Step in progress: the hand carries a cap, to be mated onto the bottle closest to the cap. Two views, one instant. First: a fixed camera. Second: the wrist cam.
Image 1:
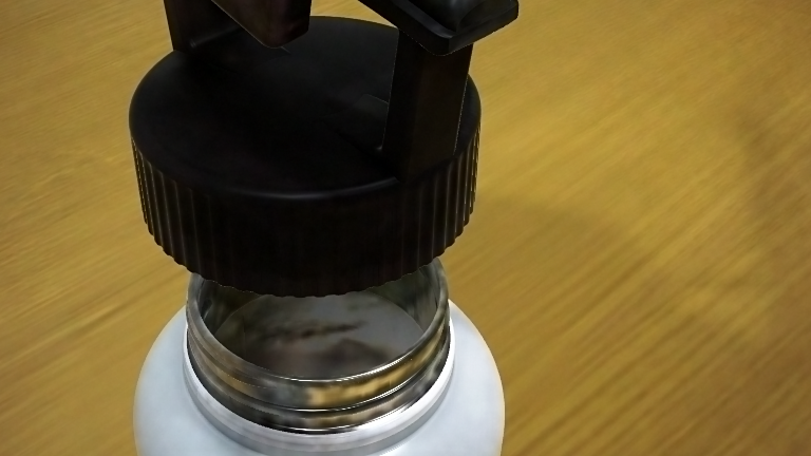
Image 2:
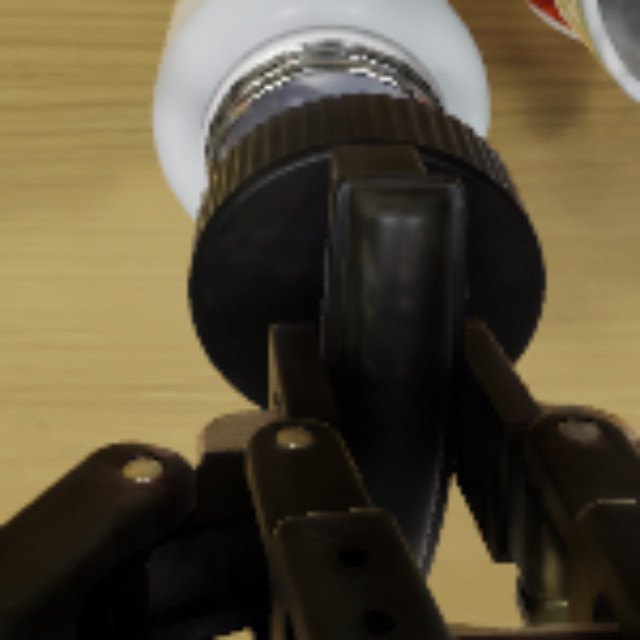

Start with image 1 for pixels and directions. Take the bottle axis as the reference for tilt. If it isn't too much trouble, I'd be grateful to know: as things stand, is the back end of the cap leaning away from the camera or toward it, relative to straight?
Away

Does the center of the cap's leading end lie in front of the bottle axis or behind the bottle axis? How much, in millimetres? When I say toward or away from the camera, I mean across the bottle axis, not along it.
In front, 2.3 mm

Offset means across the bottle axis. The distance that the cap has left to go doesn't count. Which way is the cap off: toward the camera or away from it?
Toward the camera, 2.3 mm.

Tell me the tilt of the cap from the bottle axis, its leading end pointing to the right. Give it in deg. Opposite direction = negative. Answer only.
2

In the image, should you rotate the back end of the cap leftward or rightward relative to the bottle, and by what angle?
Rightward, 2°
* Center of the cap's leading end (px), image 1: (310, 191)
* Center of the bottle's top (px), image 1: (319, 283)
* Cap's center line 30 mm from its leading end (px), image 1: (304, 63)
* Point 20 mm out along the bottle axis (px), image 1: (320, 215)
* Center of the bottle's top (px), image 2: (331, 183)
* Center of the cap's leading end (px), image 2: (356, 238)
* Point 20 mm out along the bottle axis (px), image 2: (338, 221)
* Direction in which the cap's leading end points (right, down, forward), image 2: [0.05, -0.47, 0.88]
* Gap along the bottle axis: 28.6 mm
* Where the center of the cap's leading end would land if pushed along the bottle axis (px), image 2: (344, 181)
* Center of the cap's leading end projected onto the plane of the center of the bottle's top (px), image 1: (310, 291)
